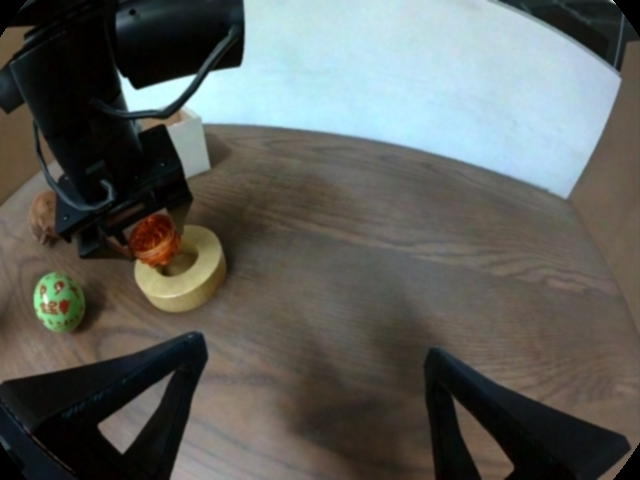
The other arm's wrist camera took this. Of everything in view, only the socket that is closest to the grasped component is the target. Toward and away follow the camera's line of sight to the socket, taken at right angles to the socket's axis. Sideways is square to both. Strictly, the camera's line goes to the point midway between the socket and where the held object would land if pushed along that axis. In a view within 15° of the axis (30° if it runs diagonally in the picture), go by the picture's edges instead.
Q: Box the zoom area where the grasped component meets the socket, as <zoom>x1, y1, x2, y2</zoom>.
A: <zoom>110, 200, 240, 330</zoom>
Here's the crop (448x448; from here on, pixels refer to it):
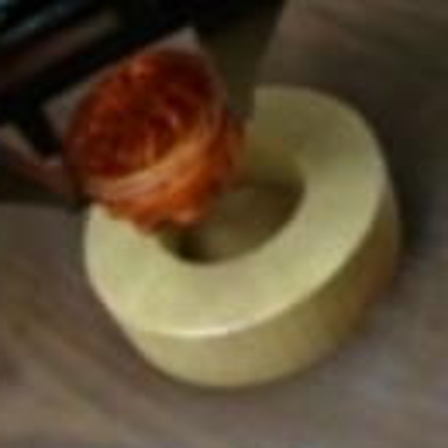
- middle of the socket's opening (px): (227, 196)
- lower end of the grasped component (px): (172, 164)
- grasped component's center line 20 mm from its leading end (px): (143, 121)
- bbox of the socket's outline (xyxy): [150, 135, 307, 264]
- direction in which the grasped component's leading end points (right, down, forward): [-0.03, 0.62, 0.78]
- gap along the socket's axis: 20.2 mm
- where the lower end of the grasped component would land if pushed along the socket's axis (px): (196, 210)
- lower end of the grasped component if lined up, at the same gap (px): (205, 149)
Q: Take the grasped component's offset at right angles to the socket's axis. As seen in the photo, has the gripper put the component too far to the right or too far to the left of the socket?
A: It has put it too far to the left.
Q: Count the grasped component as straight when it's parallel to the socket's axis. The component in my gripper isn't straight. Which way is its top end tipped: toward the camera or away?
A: Toward the camera.
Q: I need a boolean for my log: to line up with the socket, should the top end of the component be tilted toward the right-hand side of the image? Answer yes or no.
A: yes
